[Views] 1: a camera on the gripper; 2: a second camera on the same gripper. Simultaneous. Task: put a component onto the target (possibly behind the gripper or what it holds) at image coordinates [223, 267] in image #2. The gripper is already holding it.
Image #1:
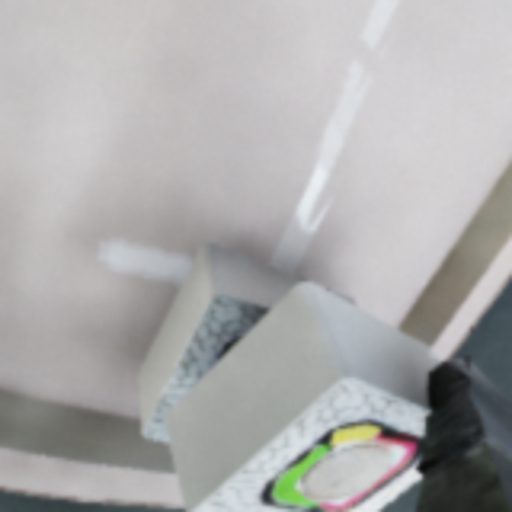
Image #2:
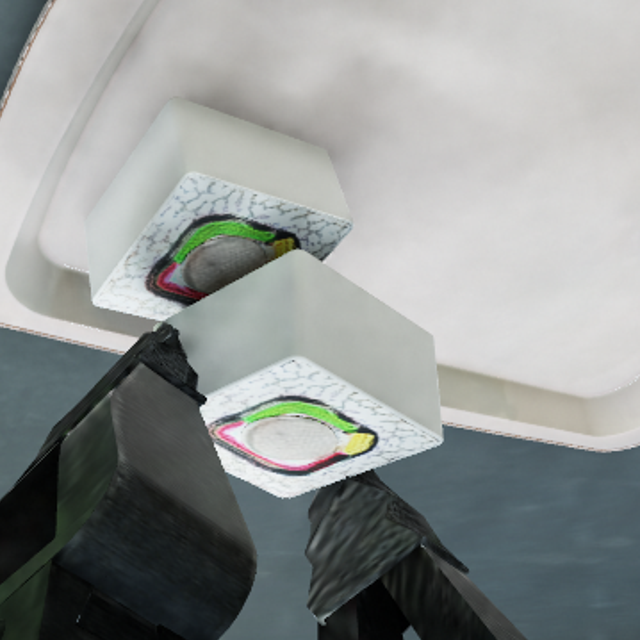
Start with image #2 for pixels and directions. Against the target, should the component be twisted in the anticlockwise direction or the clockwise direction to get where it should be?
anticlockwise
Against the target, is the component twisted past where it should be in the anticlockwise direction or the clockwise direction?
clockwise
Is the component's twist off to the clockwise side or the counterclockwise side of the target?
clockwise
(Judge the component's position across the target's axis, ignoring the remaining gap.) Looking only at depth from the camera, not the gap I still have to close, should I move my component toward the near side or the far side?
Toward the near side.
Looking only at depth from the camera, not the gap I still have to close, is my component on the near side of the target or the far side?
It's on the far side.
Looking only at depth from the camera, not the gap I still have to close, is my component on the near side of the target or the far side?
It's on the far side.
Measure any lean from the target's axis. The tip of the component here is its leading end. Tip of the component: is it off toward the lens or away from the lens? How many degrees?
Toward the lens, 2°
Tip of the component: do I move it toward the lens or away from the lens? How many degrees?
Away from the lens, 2°
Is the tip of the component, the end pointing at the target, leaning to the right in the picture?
Yes
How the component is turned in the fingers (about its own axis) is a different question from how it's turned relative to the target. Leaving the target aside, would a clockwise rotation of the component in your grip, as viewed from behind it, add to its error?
Yes
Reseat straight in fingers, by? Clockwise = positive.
-5°
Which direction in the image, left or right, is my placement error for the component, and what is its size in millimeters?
Right, 9.4 mm
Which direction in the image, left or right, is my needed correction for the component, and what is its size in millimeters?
Left, 9.4 mm
